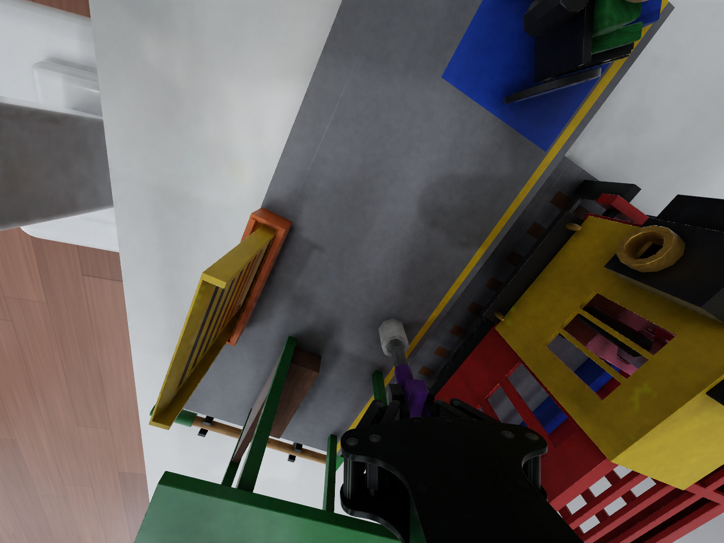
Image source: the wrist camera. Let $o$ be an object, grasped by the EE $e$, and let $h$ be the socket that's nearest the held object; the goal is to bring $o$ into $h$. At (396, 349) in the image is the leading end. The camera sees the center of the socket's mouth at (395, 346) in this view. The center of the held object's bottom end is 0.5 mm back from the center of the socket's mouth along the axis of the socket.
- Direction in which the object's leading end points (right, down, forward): [-0.05, -0.39, 0.92]
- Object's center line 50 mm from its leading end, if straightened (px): (409, 398)
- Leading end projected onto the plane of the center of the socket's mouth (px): (396, 348)
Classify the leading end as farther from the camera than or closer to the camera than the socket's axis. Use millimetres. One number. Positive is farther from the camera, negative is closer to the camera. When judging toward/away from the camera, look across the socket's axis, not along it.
2.6
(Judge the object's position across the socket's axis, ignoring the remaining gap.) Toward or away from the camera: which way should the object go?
Toward the camera
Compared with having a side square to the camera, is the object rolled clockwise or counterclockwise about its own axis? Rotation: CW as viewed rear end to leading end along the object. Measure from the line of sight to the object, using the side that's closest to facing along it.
Clockwise
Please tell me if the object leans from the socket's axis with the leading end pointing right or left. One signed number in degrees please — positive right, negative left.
0
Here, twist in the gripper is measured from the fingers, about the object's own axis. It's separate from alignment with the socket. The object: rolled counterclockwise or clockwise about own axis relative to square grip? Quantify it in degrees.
Hard to tell from this view: probably between 18 deg clockwise and 12 deg counterclockwise. I'd look again from closer, or from another side.
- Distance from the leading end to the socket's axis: 2.7 mm
